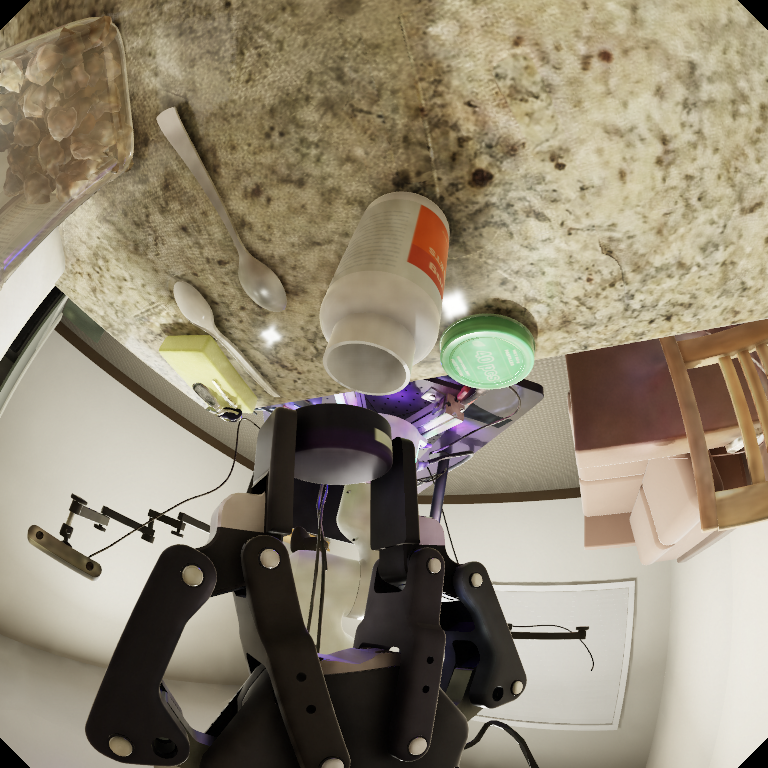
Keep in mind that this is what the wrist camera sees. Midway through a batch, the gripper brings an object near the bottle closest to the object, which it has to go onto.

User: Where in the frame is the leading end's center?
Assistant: [334, 430]
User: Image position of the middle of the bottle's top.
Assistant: [365, 370]
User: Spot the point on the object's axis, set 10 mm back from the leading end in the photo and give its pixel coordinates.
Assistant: [334, 456]
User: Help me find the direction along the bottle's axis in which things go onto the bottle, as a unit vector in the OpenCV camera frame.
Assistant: [0.19, -0.81, 0.55]
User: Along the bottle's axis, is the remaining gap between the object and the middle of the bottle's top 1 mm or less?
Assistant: No
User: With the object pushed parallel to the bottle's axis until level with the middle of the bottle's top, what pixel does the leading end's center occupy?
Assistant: [351, 373]
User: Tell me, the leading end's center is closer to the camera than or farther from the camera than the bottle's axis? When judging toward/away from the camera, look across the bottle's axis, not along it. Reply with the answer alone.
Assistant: Farther
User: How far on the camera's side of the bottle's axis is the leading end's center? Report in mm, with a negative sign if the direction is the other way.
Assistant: -5
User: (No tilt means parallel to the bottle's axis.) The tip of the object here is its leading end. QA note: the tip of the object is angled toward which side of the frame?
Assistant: Left
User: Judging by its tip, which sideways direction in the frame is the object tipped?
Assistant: Left
